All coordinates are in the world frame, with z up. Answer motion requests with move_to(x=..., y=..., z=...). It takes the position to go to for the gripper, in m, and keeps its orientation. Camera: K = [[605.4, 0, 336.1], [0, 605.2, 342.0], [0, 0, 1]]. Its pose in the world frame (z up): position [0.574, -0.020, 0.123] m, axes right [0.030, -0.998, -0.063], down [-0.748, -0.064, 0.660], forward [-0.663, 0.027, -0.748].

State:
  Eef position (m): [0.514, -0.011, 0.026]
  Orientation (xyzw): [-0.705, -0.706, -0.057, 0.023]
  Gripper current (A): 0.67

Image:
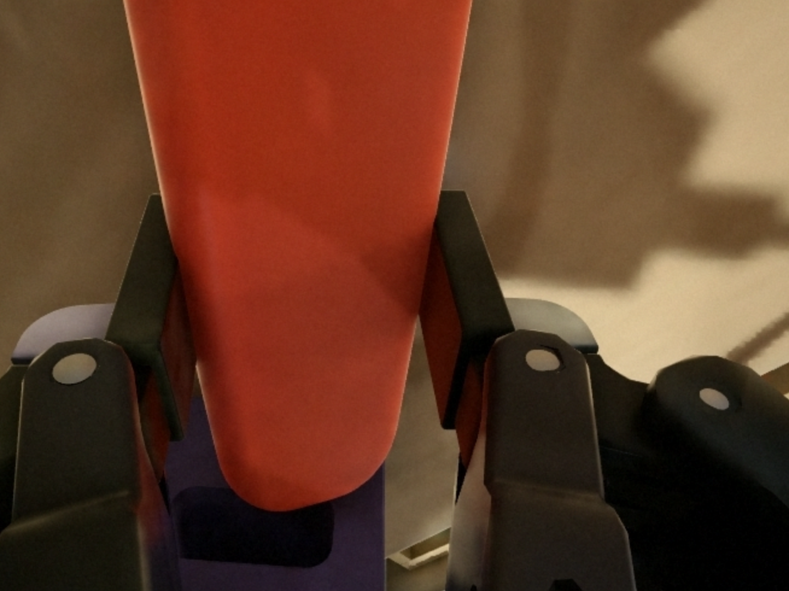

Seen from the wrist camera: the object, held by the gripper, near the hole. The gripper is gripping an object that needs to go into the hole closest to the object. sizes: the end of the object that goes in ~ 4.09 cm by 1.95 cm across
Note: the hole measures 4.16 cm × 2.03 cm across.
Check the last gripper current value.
0.67 A

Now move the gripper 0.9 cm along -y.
move_to(x=0.514, y=-0.020, z=0.026)

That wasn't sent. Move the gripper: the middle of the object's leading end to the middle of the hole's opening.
move_to(x=0.502, y=0.003, z=0.032)
